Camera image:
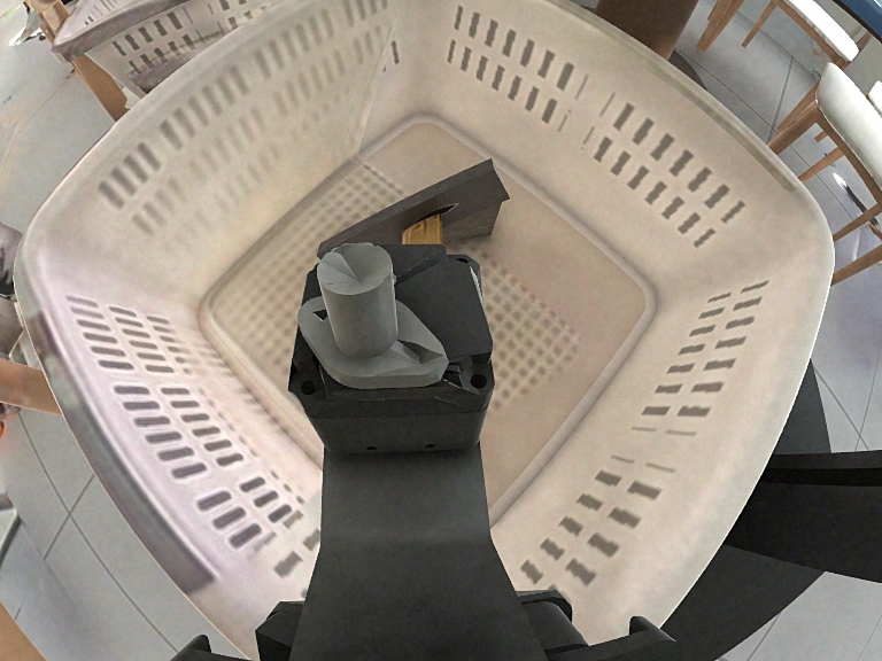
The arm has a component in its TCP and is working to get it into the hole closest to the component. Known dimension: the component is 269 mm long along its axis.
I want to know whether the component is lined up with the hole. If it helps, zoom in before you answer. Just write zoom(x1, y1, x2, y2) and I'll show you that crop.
zoom(370, 160, 490, 280)
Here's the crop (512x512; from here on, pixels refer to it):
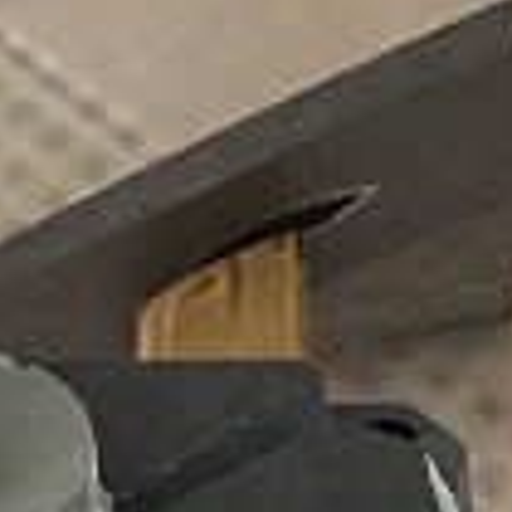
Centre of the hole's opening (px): [274, 232]
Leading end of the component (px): [219, 268]
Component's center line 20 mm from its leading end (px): [218, 338]
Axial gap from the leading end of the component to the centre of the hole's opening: 3 mm
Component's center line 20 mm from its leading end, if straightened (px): [217, 342]
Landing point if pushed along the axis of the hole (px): [219, 258]
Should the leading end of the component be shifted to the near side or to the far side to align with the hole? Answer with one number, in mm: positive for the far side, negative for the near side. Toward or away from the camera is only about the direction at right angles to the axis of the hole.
-6
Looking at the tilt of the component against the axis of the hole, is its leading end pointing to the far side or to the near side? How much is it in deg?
Far side, 2 deg
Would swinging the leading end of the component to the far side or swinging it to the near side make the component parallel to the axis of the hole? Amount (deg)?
Near side, 2 deg
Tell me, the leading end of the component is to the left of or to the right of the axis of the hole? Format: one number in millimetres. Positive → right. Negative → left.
-10
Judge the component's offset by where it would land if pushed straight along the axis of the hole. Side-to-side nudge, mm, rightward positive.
10 mm
